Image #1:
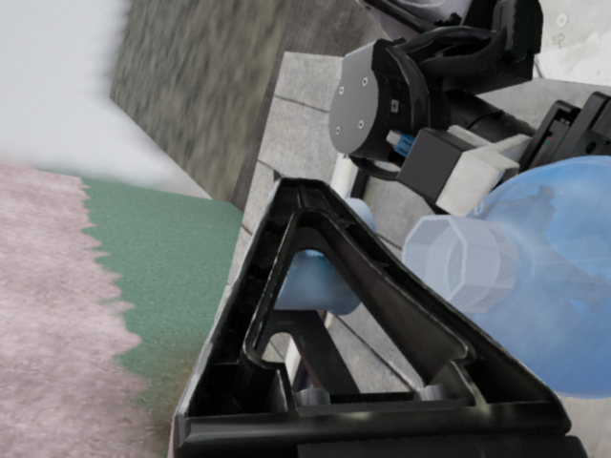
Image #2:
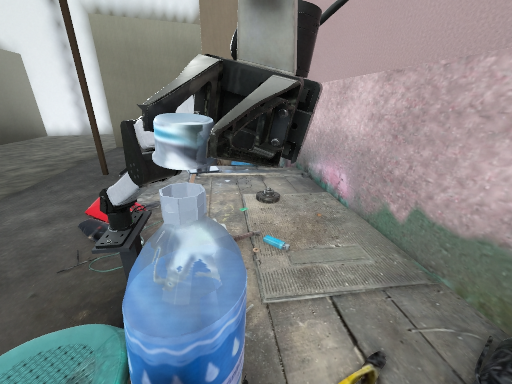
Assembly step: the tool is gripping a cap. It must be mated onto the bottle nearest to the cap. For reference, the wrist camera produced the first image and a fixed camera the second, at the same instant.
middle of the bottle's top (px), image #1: (431, 260)
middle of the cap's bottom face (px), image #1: (346, 256)
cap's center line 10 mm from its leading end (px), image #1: (313, 252)
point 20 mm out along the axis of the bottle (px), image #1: (374, 253)
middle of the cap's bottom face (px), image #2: (184, 157)
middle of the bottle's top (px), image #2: (182, 189)
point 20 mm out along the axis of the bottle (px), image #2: (179, 158)
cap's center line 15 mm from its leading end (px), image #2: (182, 130)
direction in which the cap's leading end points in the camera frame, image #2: [-0.10, 0.87, 0.49]
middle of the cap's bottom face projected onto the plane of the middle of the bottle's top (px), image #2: (188, 194)
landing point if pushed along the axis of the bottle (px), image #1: (409, 264)

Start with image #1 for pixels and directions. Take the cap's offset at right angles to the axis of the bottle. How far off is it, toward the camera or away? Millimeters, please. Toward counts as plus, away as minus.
-9.4 mm

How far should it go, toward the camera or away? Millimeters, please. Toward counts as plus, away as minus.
+9.4 mm

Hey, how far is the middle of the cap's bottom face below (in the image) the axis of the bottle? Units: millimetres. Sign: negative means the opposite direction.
+2.0

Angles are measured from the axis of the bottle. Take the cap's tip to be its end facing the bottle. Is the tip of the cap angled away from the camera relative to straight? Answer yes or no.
no

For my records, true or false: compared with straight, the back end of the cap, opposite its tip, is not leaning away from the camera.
False
